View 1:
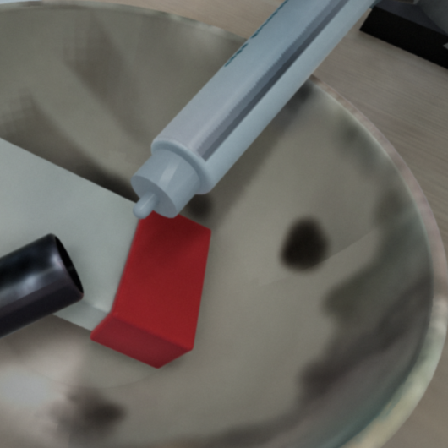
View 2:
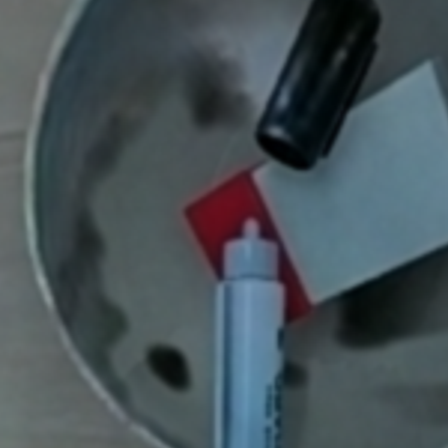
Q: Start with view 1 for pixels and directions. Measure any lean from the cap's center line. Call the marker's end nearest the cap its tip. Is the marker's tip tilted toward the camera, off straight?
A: Yes.
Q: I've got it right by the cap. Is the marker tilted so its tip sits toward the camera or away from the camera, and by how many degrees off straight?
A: Tip toward the camera, 13.8°
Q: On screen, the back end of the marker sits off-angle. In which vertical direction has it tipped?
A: Up
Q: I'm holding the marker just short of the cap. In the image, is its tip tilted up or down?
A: Down
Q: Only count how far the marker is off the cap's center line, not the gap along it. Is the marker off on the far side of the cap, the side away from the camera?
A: No
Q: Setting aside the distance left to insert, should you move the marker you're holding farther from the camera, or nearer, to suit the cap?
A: Farther
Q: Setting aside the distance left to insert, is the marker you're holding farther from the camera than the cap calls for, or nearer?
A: Nearer
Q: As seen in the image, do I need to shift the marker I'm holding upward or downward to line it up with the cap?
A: downward
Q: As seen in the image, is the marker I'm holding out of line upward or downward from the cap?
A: upward
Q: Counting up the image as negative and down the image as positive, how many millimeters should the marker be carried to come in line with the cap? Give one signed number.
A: +3 mm
